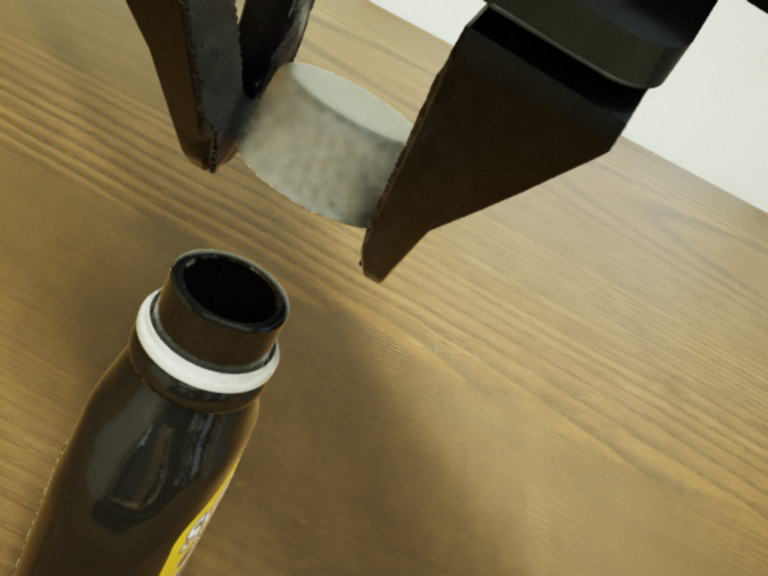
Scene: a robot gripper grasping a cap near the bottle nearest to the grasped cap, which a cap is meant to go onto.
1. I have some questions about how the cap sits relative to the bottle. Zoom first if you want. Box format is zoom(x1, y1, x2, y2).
zoom(100, 40, 550, 490)
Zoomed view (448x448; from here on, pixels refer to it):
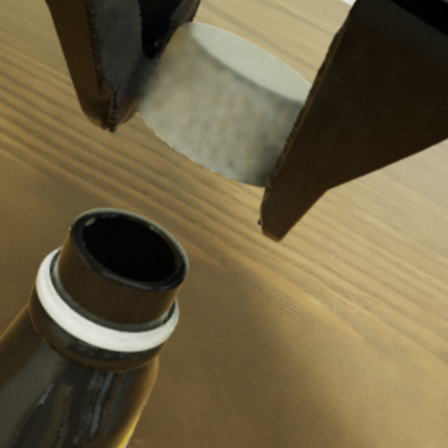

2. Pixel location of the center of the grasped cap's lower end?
(211, 140)

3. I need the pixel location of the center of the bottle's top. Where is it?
(131, 246)

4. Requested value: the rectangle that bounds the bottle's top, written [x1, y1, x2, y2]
[70, 206, 189, 289]

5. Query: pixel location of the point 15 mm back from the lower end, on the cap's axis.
(251, 68)

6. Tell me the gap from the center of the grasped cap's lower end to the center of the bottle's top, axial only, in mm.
30 mm

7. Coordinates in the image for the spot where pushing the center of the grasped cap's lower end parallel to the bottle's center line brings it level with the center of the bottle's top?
(153, 262)

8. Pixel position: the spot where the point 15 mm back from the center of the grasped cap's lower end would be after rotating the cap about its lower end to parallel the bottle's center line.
(244, 70)

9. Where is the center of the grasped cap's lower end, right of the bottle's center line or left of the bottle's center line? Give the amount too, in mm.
Right, 5 mm

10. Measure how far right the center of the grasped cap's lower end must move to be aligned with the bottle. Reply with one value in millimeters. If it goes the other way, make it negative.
-5

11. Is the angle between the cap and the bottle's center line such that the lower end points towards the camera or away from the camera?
Towards

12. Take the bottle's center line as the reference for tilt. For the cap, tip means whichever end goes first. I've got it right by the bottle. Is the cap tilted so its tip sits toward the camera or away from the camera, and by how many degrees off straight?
Tip toward the camera, 10°

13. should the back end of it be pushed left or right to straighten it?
left

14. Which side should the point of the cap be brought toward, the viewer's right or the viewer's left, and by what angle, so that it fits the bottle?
The viewer's right, 4°

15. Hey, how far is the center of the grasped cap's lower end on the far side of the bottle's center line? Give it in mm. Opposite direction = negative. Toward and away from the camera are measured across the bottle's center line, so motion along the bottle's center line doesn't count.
-2

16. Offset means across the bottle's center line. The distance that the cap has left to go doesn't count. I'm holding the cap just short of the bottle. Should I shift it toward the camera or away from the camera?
I should shift it away from the camera.
